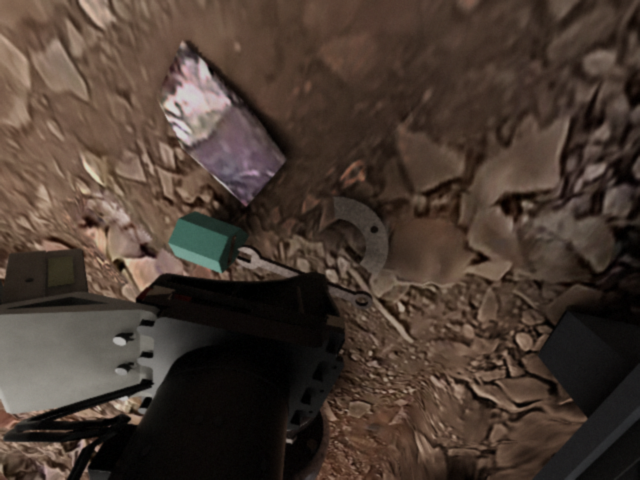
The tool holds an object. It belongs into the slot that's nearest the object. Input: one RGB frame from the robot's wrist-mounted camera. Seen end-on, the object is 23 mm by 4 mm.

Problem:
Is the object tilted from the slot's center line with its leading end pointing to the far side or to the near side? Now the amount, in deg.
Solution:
0 deg
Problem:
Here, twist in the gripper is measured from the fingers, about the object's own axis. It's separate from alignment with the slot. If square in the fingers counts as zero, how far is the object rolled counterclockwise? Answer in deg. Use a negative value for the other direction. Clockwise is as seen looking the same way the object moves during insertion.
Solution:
10
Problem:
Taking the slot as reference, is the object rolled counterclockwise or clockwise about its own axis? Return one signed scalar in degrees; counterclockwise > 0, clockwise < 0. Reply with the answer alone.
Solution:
11
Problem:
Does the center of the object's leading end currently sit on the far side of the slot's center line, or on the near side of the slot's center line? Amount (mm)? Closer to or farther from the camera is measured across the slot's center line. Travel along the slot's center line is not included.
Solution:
Can't tell exactly from this view: probably between 3.0 mm to the near side and 8.0 mm to the far side. I'd look again from closer, or from another side.
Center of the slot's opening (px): [231, 250]
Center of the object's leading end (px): [237, 252]
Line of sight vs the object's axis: 73 deg
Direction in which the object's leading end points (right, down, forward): [-0.94, -0.35, 0.02]
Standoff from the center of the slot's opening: 6.4 mm
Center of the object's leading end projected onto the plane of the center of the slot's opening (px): [231, 250]
